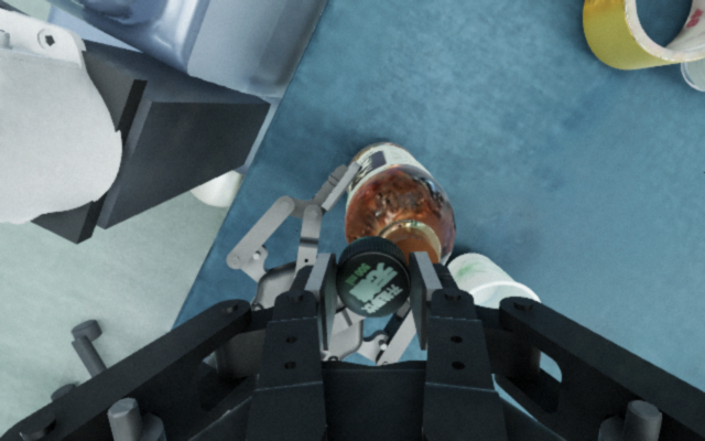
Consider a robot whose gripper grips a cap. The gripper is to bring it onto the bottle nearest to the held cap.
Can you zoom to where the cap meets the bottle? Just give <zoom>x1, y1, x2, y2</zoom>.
<zoom>280, 180, 480, 380</zoom>
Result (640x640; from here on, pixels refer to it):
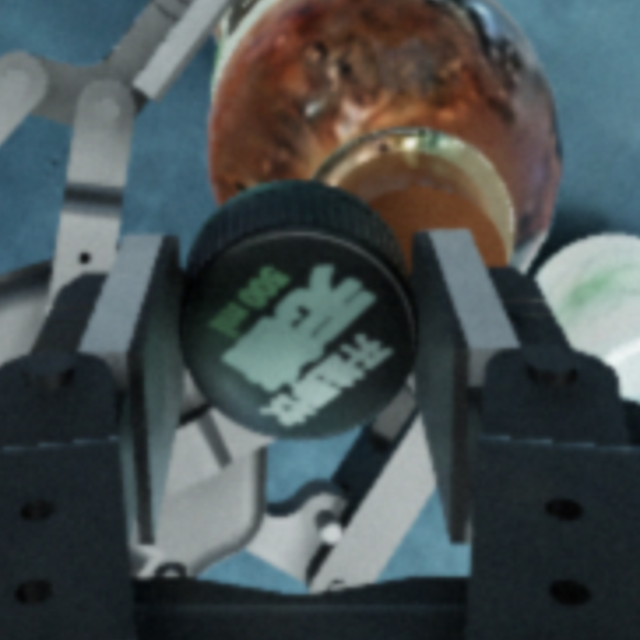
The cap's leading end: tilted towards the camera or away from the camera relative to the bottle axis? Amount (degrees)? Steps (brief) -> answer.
If it were straight, the cap would be seen about 24° from end-on
It's seen about 24° from end-on
Its tail end leans 24 - 24 = 0°
=> 0°
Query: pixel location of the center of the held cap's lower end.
(295, 284)
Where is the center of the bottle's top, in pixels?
(416, 272)
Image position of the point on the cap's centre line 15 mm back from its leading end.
(295, 333)
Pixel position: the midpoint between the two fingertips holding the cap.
(296, 323)
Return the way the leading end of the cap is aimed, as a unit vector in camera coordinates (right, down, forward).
[0.05, -0.29, 0.96]
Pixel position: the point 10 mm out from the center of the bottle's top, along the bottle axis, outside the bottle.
(424, 302)
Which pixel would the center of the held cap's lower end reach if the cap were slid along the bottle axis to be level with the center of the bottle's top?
(295, 273)
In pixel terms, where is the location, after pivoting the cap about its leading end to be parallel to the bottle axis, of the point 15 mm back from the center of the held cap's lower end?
(295, 333)
